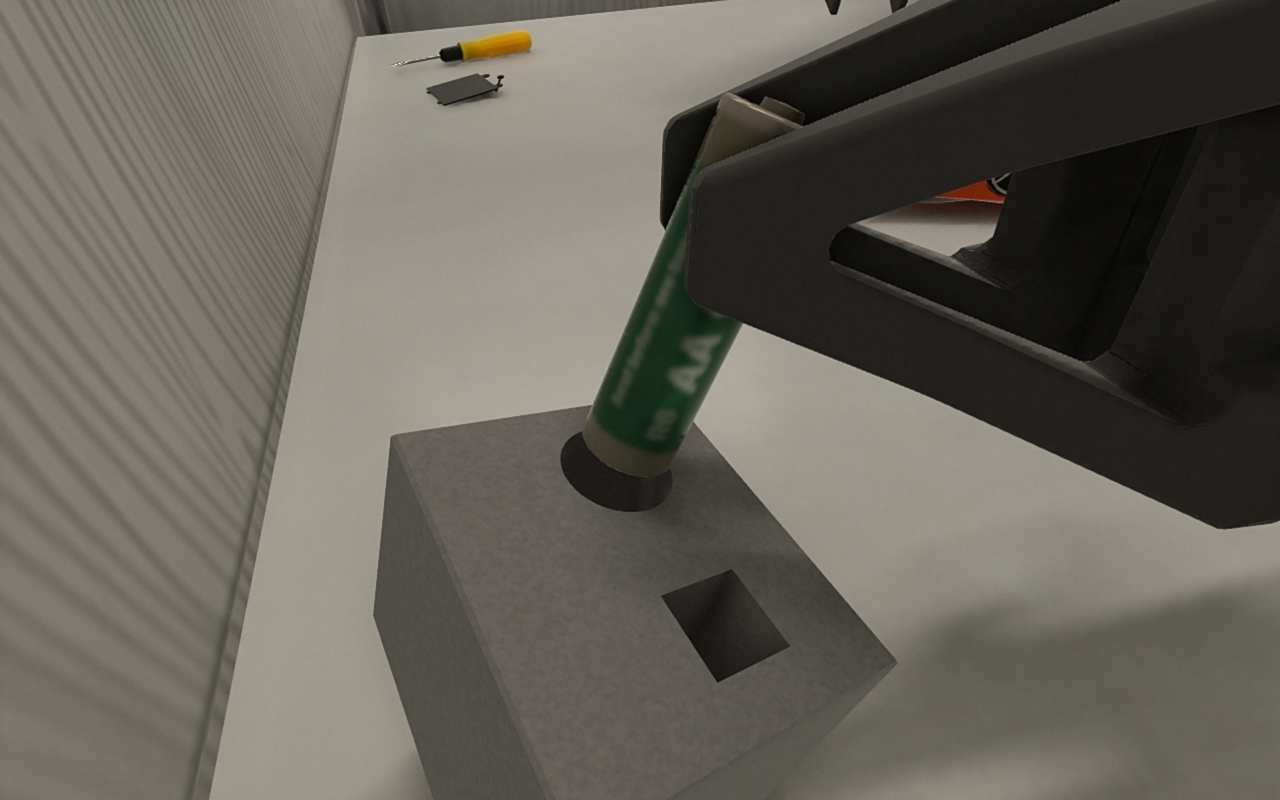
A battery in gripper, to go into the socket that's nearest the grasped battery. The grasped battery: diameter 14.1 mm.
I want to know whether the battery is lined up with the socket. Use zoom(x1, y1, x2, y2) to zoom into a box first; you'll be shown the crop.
zoom(450, 280, 750, 580)
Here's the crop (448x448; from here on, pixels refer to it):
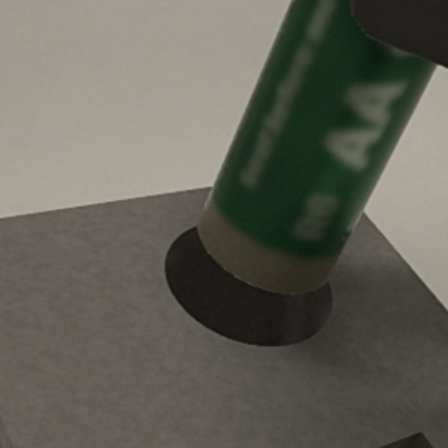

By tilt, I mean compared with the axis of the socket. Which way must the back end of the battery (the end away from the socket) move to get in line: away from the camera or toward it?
Toward it

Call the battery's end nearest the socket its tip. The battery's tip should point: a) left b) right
b

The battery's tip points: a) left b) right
a
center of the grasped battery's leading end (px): [261, 253]
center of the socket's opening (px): [250, 279]
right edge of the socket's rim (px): [331, 311]
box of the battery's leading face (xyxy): [194, 211, 326, 300]
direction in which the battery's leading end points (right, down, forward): [-0.37, 0.81, 0.44]
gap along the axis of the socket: 4 mm
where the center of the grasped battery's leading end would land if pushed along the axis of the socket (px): [251, 279]
